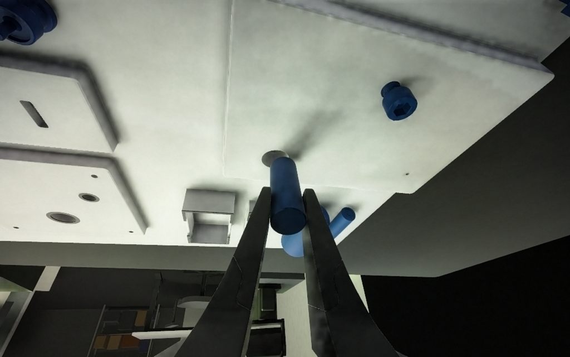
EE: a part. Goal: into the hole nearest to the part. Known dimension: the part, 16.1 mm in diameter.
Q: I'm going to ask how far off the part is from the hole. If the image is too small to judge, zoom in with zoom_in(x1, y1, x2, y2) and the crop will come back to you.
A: zoom_in(190, 80, 340, 230)
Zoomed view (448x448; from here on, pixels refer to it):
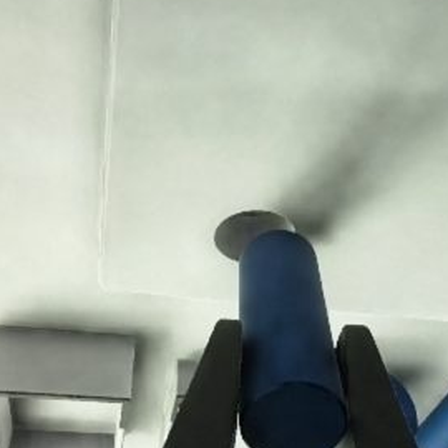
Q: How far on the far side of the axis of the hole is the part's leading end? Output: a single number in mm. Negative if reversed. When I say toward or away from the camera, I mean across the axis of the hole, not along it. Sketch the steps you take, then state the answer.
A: Leading end at (278, 263), hole at (255, 238)
Gap along the axis ≈ 5.8 mm
Pushed straight in, it lands at (276, 241)
Its miss has a component of 4.7 px farther from the camera
Scale that way ≈ 3.1 px/mm
Offset = 4.7 / 3.1 = 1.5 mm
Final answer: 1.5
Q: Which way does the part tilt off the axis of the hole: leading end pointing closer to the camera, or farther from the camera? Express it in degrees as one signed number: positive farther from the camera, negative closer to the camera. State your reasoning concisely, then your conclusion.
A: If it were straight, the part would be seen about 52° from end-on
It's seen about 29° from end-on
Its tail end leans 52 - 29 = 23° closer to the camera, so its leading end points farther from the camera
Final answer: 23
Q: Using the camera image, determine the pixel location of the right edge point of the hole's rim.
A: (295, 236)
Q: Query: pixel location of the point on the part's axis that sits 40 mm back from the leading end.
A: (290, 386)
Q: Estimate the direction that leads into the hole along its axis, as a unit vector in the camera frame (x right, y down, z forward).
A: [-0.06, -0.81, 0.59]
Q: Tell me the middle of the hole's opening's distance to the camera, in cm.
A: 14.9 cm
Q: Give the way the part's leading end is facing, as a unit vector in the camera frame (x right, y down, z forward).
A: [-0.05, -0.52, 0.85]
